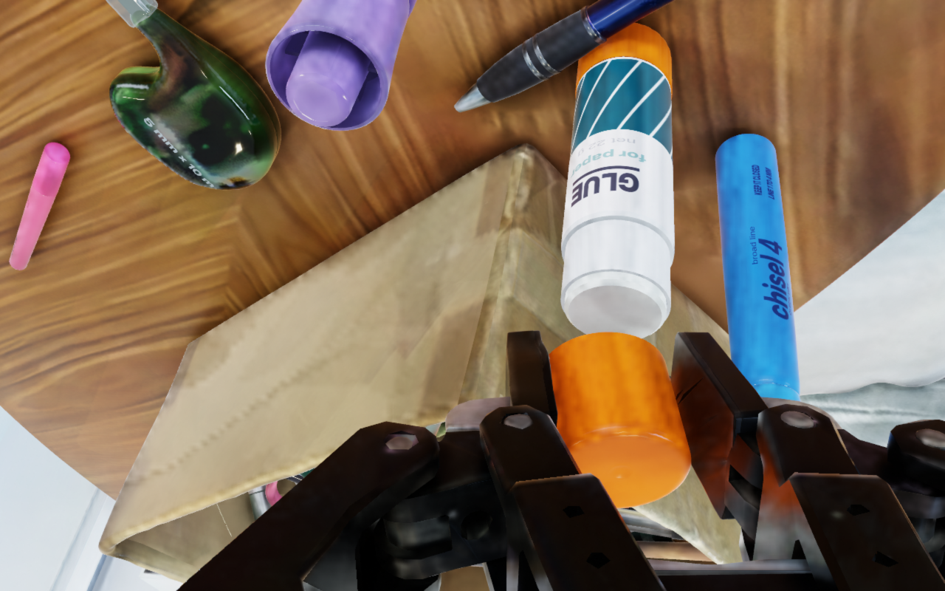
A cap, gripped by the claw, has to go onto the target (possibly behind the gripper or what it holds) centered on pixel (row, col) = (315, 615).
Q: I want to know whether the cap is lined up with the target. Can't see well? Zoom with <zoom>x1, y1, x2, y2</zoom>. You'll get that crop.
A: <zoom>470, 220, 790, 540</zoom>
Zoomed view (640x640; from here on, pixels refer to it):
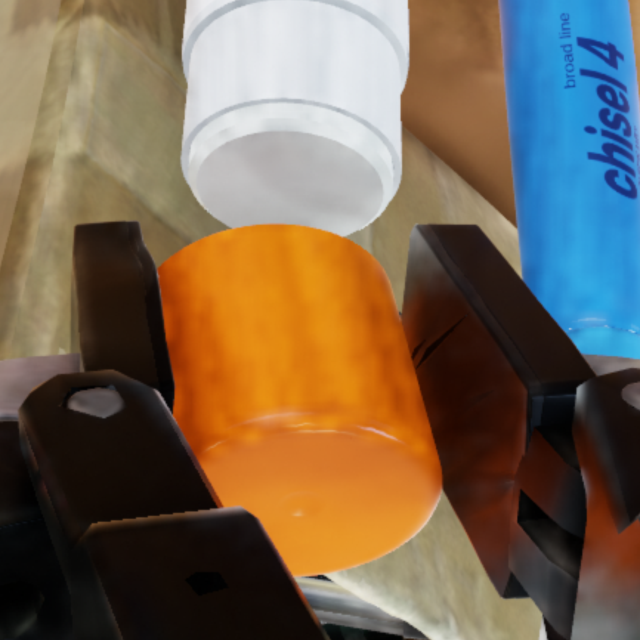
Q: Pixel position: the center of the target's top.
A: (290, 190)
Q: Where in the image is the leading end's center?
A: (263, 310)
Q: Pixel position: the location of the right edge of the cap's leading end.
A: (392, 303)
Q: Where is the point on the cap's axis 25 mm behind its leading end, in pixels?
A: (295, 504)
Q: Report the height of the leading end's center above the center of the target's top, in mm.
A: 15.0 mm
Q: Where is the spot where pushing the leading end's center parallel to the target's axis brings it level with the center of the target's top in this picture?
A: (270, 200)
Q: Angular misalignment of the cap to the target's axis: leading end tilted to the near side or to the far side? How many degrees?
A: Far side, 7.9°
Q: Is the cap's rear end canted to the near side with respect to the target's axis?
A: Yes
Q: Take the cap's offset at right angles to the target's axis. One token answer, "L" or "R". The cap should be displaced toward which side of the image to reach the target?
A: R
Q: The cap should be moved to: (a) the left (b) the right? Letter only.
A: b
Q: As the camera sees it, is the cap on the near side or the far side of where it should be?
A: the far side
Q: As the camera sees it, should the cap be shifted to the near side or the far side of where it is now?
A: the near side
